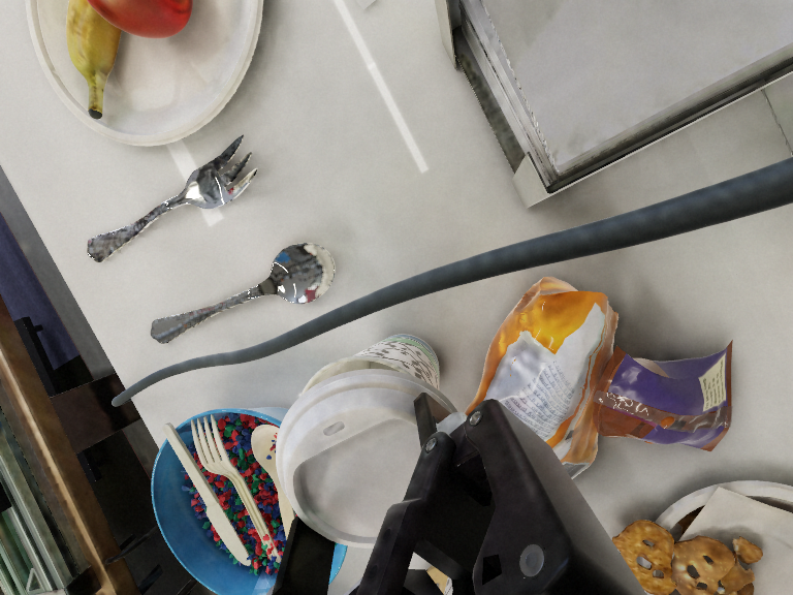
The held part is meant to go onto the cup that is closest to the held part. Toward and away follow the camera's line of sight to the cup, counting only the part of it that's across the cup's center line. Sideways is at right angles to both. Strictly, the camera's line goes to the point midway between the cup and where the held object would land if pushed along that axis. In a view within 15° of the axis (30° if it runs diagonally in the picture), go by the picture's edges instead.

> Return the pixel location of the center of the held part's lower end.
(373, 455)
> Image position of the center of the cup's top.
(365, 429)
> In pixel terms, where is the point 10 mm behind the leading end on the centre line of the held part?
(372, 470)
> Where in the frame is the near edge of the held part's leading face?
(417, 377)
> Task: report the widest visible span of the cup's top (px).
152
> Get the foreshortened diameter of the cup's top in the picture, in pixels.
134
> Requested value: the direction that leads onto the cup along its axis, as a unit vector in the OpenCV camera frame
[0.21, -0.16, 0.96]
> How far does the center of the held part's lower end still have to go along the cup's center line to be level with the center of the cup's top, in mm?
40.0 mm
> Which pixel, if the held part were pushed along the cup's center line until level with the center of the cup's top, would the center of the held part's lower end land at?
(391, 418)
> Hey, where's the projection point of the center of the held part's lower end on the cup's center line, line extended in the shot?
(342, 469)
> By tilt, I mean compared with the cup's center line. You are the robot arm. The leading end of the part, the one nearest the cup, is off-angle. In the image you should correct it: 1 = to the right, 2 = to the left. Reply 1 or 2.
1
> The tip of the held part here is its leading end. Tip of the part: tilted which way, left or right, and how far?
16.3° to the left
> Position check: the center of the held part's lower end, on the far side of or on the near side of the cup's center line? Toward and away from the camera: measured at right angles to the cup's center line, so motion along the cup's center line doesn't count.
Near side
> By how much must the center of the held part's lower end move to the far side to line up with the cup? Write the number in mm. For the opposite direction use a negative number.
+15.2
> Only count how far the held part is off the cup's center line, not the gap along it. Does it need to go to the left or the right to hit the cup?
left
